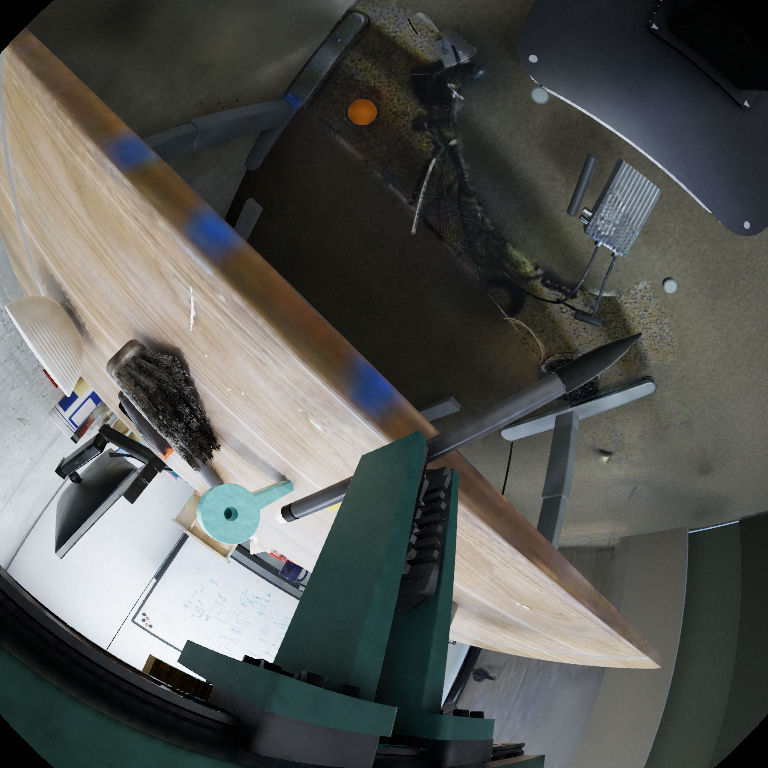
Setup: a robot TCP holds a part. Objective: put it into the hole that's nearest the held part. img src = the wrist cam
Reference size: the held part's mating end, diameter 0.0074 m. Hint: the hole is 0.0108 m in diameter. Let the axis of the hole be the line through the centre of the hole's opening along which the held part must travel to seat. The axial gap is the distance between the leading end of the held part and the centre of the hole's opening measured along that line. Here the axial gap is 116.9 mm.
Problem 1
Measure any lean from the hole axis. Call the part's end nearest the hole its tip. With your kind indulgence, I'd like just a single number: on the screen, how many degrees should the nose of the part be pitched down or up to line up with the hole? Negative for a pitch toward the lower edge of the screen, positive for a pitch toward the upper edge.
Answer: +19°
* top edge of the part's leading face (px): [278, 510]
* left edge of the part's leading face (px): [274, 515]
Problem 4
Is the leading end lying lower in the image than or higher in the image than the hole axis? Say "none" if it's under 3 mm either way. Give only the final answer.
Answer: none
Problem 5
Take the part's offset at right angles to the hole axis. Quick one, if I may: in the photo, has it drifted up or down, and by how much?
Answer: Up, 1.6 mm
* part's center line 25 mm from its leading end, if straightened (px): [301, 518]
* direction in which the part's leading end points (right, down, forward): [-0.82, 0.47, 0.32]
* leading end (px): [279, 517]
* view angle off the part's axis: 46°
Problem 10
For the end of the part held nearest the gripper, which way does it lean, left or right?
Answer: right
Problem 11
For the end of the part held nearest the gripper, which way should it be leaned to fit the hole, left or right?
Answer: left
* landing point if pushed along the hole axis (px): [228, 511]
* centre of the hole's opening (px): [231, 514]
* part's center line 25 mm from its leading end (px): [322, 499]
